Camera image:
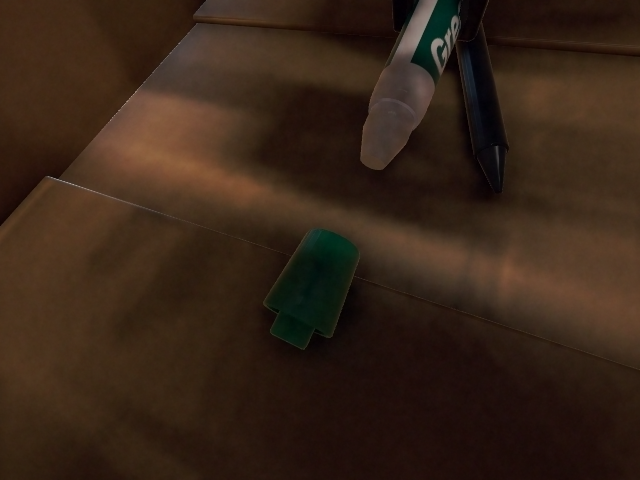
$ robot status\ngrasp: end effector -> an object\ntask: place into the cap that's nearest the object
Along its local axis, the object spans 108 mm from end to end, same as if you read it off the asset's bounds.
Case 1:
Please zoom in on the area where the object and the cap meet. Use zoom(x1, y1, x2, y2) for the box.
zoom(240, 0, 540, 300)
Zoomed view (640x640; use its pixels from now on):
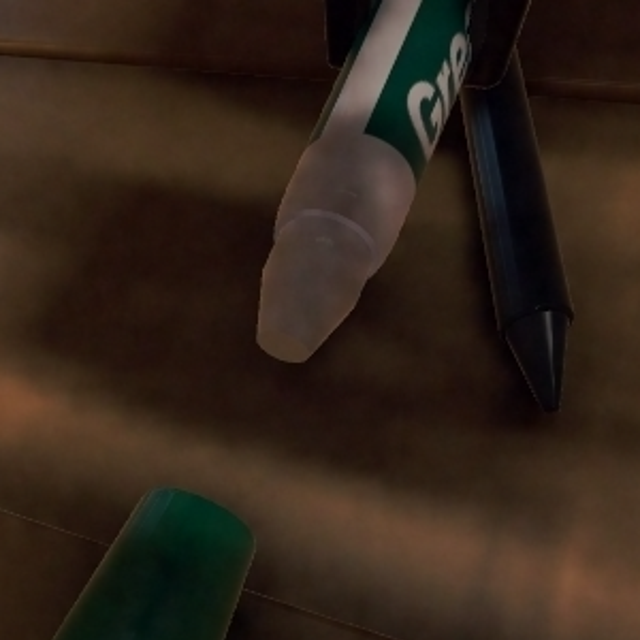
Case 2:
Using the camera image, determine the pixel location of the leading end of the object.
(282, 347)
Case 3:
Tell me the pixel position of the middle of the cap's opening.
(199, 521)
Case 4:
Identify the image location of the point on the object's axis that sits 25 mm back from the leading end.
(345, 203)
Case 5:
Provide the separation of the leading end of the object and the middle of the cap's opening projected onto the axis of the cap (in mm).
28.7
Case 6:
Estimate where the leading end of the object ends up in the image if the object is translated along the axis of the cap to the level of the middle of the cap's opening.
(201, 514)
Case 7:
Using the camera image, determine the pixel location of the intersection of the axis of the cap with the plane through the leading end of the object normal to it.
(278, 358)
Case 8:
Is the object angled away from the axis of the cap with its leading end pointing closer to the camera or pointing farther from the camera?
Farther
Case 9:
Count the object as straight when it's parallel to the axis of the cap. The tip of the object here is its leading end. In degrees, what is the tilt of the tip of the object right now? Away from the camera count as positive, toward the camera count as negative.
+12°
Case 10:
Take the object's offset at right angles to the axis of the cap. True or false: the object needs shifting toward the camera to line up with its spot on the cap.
False
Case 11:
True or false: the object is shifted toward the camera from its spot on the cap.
True
